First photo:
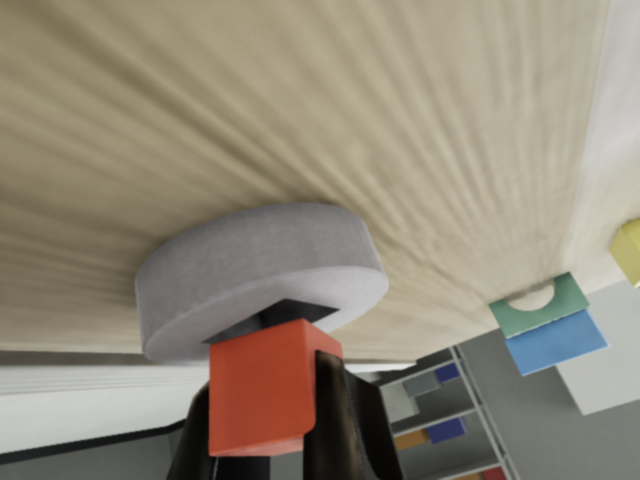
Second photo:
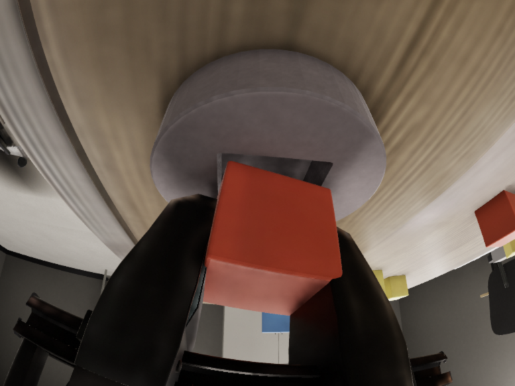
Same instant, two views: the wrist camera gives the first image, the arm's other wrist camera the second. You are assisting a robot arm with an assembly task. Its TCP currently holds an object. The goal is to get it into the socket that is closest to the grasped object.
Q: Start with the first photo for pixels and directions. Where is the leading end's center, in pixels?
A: (279, 343)
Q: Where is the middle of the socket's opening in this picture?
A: (274, 325)
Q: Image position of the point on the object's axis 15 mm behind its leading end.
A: (283, 395)
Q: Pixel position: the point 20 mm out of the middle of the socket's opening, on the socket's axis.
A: (291, 393)
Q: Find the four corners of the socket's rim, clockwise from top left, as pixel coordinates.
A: (198, 343), (284, 298), (341, 309), (266, 345)
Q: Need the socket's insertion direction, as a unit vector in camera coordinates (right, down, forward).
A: [-0.29, -0.86, 0.42]
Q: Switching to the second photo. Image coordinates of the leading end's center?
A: (265, 206)
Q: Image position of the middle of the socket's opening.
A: (268, 189)
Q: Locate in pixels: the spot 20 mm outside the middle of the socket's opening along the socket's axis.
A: (269, 251)
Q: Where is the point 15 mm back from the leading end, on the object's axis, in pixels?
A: (262, 249)
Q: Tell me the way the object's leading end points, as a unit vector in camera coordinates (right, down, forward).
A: [0.07, -0.73, 0.68]
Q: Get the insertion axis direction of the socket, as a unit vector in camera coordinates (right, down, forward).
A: [0.01, -0.84, 0.54]
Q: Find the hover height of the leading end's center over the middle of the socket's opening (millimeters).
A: 5.2 mm
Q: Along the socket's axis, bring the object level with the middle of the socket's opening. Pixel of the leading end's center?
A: (265, 192)
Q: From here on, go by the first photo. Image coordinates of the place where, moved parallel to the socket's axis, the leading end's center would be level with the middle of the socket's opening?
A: (274, 326)
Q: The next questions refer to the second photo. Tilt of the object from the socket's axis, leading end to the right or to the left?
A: Right
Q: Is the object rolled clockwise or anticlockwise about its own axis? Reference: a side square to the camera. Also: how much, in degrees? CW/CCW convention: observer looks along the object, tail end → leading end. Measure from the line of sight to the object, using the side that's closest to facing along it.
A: Clockwise, 16°
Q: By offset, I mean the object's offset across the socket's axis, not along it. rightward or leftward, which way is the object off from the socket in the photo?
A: leftward
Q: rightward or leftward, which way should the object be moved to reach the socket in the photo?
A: rightward
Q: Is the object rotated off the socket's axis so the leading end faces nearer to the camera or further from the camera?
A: Further
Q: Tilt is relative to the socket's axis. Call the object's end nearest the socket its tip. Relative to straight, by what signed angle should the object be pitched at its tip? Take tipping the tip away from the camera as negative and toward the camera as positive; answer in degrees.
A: +10°
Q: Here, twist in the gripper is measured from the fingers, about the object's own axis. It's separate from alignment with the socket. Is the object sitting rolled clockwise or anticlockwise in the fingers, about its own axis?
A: Clockwise
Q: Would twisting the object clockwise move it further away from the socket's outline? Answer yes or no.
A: Yes
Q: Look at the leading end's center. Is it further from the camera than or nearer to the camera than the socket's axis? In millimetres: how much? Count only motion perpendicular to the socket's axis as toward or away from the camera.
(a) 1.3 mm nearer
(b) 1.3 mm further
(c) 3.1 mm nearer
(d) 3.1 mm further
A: b
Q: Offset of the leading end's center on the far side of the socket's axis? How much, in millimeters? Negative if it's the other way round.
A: 1.3
